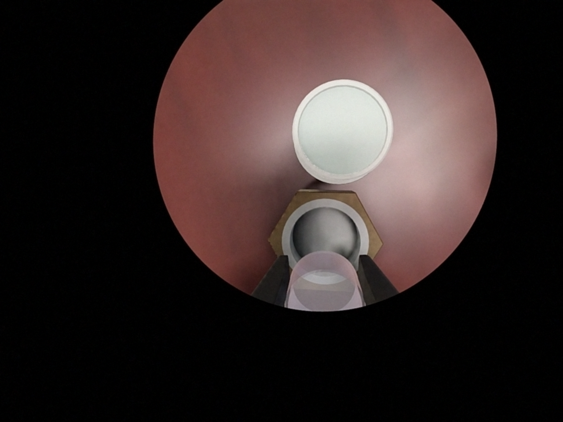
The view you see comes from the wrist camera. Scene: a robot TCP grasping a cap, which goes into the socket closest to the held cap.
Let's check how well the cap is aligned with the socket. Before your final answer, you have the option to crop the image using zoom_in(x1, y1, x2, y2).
zoom_in(230, 130, 470, 370)
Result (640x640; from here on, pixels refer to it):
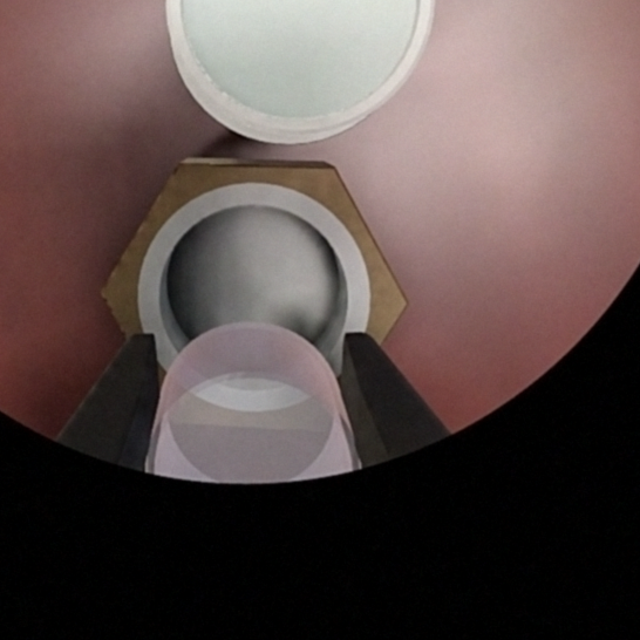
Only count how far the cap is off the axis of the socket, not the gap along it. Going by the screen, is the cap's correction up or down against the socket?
The correction is up on the screen.
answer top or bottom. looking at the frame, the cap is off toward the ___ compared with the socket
bottom
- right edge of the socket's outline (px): (348, 299)
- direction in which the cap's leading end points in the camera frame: [0.09, -0.14, 0.99]
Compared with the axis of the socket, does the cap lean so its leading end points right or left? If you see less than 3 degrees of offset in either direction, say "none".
none
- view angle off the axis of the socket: 9 degrees
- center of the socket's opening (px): (252, 298)
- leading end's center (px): (250, 409)
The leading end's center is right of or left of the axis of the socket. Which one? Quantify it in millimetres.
left, 0.3 mm
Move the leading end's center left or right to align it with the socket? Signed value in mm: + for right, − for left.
0.3
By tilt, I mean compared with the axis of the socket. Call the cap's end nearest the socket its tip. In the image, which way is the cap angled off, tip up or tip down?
Tip up
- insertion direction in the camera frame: [0.10, -0.08, 0.99]
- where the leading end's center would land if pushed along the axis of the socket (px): (250, 392)
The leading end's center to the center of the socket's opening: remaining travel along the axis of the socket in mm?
Can't tell exactly from nearly end-on: about 0 to 15 mm. A look from the side would help.
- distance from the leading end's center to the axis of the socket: 14.0 mm
